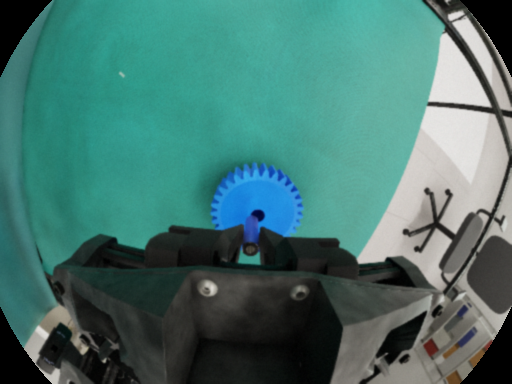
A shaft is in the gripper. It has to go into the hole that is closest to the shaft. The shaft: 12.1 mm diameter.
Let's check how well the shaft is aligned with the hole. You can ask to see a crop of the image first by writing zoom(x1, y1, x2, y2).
zoom(190, 180, 290, 280)
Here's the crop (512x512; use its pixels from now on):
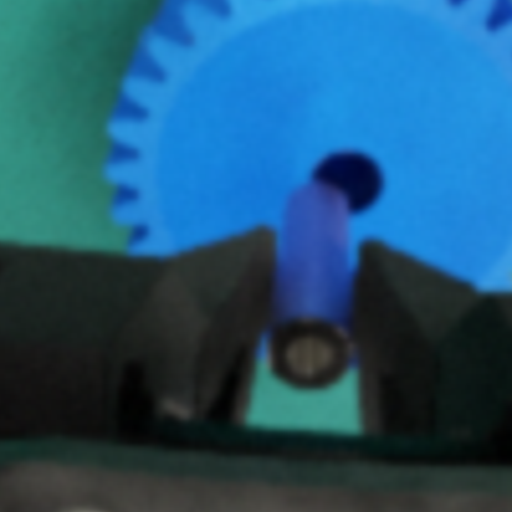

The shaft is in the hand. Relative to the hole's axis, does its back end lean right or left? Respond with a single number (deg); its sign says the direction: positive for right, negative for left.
-2

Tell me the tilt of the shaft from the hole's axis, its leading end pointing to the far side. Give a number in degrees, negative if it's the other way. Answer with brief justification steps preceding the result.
Leading end at [316, 210]
50 mm back along its center line: [309, 343]
If it were straight, that would be at [328, 382]
The difference has a component of 38.2 px to the near side
At about 5.45 px/mm, that's 38.2 / 5.45 = 7.0 mm
Its back end leans asin(7.0 / 50) = 8° that way, so its leading end points to the far side
=> 8

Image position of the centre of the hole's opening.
[346, 183]

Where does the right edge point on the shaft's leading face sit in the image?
[349, 208]

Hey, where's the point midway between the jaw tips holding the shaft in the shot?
[312, 296]

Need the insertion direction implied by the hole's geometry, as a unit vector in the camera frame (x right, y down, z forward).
[-0.05, -0.36, 0.93]

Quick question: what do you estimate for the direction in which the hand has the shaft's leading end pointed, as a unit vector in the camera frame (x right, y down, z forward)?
[0.00, -0.23, 0.97]

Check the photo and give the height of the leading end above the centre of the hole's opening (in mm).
14.6 mm

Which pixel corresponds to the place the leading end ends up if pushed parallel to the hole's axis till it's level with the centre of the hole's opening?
[314, 174]
